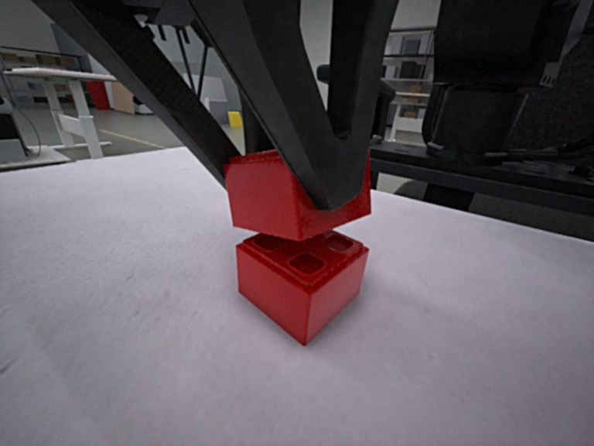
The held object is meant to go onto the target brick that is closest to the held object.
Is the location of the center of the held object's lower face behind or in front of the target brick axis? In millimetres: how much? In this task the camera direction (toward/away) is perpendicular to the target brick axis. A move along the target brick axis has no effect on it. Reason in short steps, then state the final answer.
Leading end at [301, 220], target brick at [304, 241]
Gap along the axis ≈ 6.7 mm
Pushed straight on, it lands at [299, 238]
Its miss has a component of 2.7 px away from the viewer
Scale that way ≈ 1.63 px/mm
Offset = 2.7 / 1.63 = 1.7 mm
=> 1.7 mm behind

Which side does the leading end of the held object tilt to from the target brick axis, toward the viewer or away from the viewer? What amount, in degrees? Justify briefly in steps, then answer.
If it were straight, the held object would be seen about 63° from end-on
It's seen about 77° from end-on
Its upper end leans 77 - 63 = 14° away from the viewer, so its leading end points toward the viewer
=> 14 degrees toward

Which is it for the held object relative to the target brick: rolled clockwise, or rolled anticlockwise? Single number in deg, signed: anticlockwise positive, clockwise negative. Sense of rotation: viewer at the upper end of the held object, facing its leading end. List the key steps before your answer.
Across its leading end, its midline runs from [260, 233] to [332, 210]
Matched to the target brick, that would run from [262, 233] to [330, 210]
So it's rolled about 4° clockwise
=> -4

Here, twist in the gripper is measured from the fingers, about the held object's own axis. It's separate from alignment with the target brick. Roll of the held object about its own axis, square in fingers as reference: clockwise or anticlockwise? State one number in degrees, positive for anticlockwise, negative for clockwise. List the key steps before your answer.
Across its leading end, its midline runs from [260, 233] to [332, 210]
Square in the fingers, that would run from [260, 233] to [332, 210]
So it's rolled about 0°
=> 0

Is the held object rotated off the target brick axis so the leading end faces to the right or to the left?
right

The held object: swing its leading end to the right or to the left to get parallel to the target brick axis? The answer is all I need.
left

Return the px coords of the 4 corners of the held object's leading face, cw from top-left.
[232, 226], [302, 208], [372, 213], [299, 242]

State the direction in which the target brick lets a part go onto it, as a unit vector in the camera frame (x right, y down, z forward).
[-0.06, 0.89, 0.46]

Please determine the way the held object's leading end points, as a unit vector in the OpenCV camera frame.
[0.10, 0.97, 0.23]

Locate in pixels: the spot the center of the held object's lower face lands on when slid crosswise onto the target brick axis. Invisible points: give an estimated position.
[305, 223]
